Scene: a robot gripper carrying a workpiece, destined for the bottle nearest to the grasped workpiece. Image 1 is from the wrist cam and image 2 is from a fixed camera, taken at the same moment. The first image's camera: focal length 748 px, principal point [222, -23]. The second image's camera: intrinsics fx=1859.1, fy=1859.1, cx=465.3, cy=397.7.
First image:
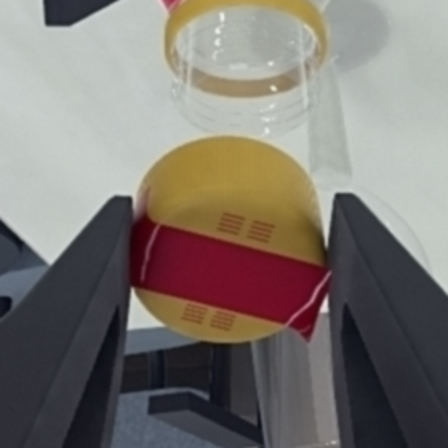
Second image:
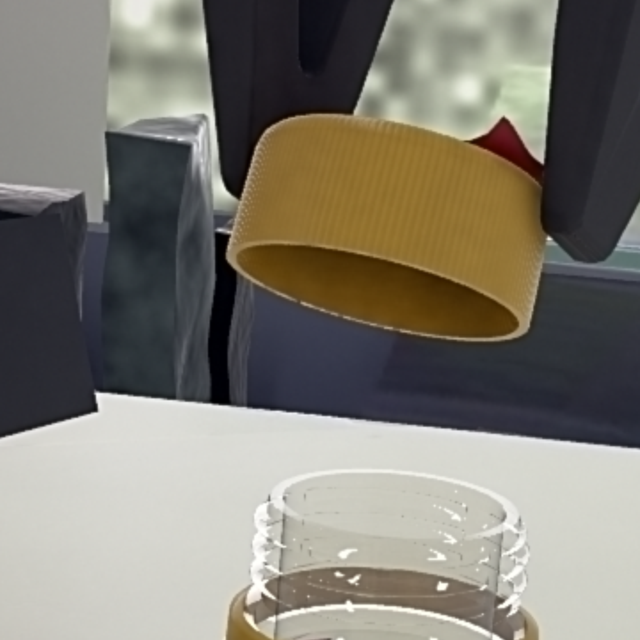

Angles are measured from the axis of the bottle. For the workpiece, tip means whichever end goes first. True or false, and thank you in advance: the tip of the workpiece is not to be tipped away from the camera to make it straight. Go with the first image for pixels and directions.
True
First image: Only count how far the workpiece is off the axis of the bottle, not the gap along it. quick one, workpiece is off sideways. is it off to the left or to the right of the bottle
to the left
